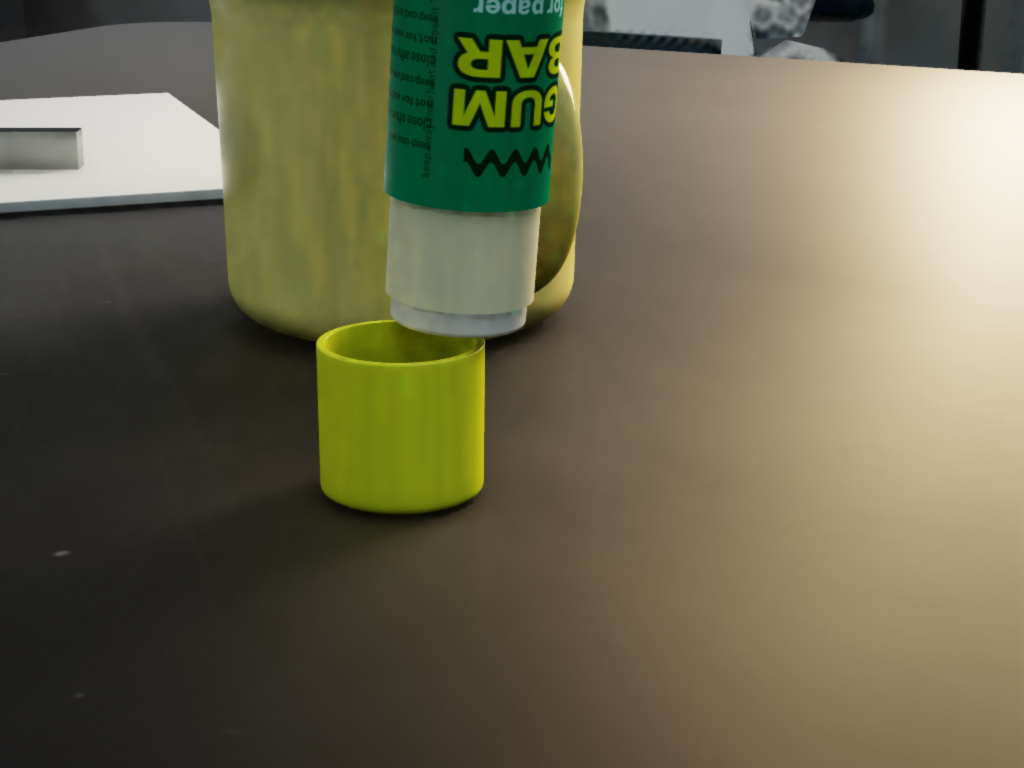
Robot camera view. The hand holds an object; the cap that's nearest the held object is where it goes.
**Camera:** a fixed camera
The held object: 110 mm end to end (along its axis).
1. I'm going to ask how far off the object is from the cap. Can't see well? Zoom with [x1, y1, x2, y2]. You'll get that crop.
[160, 0, 700, 540]
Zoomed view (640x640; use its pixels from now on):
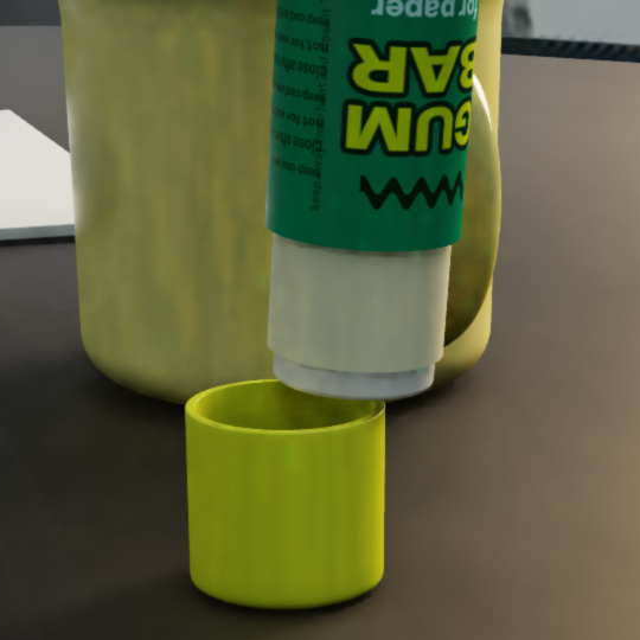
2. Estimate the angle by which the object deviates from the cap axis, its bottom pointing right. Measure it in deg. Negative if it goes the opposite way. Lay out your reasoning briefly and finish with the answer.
Bottom at (353, 378)
50 mm back along its center line: (374, 53)
If it were straight, that would be at (352, 52)
The difference has a component of 21.9 px right
At about 6.77 px/mm, that's 21.9 / 6.77 = 3.2 mm
Its upper end leans asin(3.2 / 50) = 4° that way, so its bottom points left
Answer: -4
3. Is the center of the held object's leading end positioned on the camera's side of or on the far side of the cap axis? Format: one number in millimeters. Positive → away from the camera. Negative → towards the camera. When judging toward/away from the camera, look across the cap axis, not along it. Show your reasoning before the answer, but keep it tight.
Bottom at (353, 378), cap at (285, 404)
Gap along the axis ≈ 3.2 mm
Pushed straight in, it lands at (353, 399)
Its miss has a component of 5.3 px away from the camera
Scale that way ≈ 1.75 px/mm
Offset = 5.3 / 1.75 = 3.0 mm
Answer: +3.0
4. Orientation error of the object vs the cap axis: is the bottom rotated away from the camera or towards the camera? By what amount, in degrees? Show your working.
Bottom at (353, 378)
50 mm back along its center line: (374, 53)
If it were straight, that would be at (352, 52)
The difference has a component of 0.8 px towards the camera
At about 0.83 px/mm, that's 0.8 / 0.83 = 1.0 mm
Its upper end leans asin(1.0 / 50) = 1° that way, so its bottom points away from the camera
Answer: away, 1°
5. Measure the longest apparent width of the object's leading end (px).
161 px
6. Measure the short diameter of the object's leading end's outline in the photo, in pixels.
45 px
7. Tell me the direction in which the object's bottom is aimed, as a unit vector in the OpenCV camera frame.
[-0.07, 0.95, 0.31]
